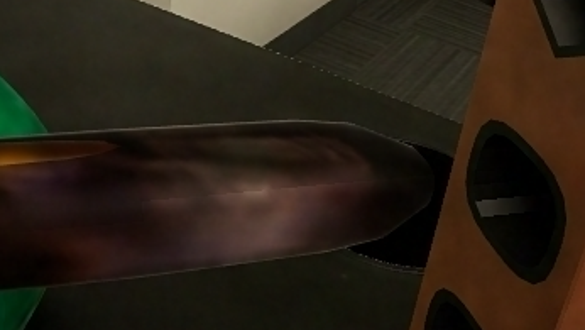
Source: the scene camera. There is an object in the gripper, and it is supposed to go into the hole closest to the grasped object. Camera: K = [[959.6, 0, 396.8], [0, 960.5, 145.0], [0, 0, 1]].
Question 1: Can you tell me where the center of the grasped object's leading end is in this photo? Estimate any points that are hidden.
(416, 175)

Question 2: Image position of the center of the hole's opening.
(511, 199)

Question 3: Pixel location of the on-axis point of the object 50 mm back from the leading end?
(95, 196)

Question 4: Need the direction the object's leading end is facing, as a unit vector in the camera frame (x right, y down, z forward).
[0.86, -0.04, 0.51]

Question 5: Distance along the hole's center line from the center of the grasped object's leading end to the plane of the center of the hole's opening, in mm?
16.3 mm

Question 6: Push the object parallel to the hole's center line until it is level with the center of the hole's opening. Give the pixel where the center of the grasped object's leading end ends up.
(503, 168)

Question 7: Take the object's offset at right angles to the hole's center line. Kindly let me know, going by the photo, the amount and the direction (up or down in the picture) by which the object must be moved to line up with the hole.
Down, 5.3 mm

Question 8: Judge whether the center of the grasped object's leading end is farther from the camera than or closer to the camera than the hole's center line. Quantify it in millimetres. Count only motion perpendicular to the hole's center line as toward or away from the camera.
Farther, 1.6 mm

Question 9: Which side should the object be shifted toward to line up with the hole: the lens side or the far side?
the lens side

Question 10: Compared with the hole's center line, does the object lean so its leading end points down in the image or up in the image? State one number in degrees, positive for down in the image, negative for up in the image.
1

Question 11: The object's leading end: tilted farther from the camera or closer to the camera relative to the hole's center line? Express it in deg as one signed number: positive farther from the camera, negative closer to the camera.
4

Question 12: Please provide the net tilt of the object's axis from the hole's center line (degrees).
4°
